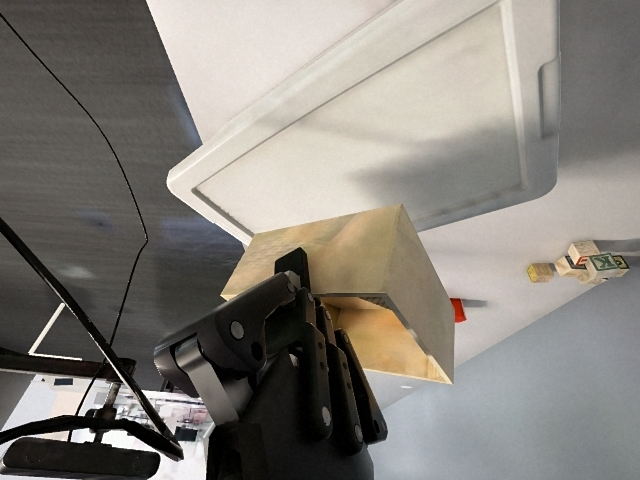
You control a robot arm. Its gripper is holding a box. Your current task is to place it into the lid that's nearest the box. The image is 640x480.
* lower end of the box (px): (354, 271)
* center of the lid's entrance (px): (347, 187)
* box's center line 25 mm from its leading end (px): (347, 297)
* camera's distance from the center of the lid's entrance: 27.5 cm
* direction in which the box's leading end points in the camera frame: [0.30, -0.77, 0.57]
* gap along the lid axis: 80 mm
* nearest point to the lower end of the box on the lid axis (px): (345, 256)
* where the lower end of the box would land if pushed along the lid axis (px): (355, 204)
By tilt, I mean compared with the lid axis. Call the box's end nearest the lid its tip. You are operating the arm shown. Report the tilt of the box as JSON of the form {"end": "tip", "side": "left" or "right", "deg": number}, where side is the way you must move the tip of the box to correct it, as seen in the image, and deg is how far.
{"end": "tip", "side": "left", "deg": 13}
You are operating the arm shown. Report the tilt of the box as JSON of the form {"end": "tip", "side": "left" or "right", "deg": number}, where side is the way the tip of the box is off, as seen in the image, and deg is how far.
{"end": "tip", "side": "right", "deg": 13}
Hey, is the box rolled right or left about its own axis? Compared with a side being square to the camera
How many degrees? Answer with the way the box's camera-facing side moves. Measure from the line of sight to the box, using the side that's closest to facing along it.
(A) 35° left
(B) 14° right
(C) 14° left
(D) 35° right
A
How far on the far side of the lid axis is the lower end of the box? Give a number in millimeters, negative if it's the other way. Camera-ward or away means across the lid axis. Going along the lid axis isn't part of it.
+24
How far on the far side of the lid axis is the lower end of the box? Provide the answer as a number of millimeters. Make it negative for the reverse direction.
+24
